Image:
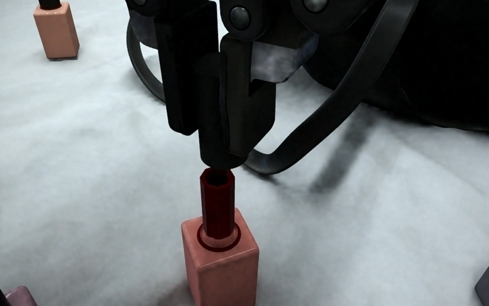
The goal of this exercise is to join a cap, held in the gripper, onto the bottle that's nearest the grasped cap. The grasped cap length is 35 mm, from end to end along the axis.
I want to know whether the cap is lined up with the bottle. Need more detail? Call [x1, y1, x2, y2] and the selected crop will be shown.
[170, 120, 270, 220]
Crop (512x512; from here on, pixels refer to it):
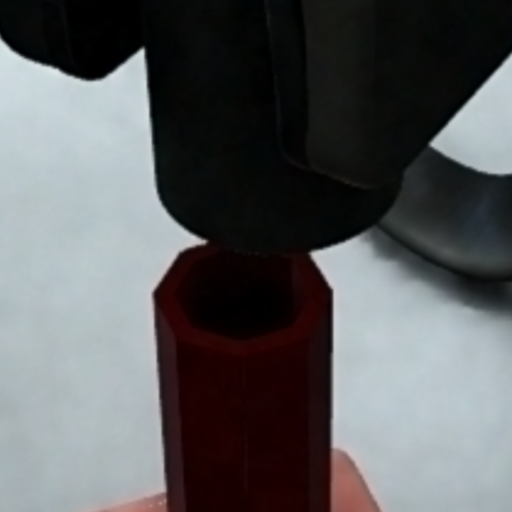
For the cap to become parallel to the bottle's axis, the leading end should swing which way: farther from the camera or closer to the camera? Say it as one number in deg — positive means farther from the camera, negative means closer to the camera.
1.0
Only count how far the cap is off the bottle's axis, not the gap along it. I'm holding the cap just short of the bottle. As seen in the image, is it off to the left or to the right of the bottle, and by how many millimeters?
To the right, 3 mm
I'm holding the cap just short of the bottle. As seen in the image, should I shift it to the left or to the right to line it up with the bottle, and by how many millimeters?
To the left, 3 mm
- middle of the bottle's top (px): (243, 292)
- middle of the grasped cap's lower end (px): (279, 176)
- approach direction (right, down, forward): [-0.02, 0.77, 0.64]
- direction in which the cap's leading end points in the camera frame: [0.00, 0.78, 0.63]
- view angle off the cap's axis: 50.8 deg
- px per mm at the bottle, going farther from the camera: 9.7
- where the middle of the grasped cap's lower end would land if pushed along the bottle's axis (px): (281, 285)
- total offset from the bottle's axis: 3 mm
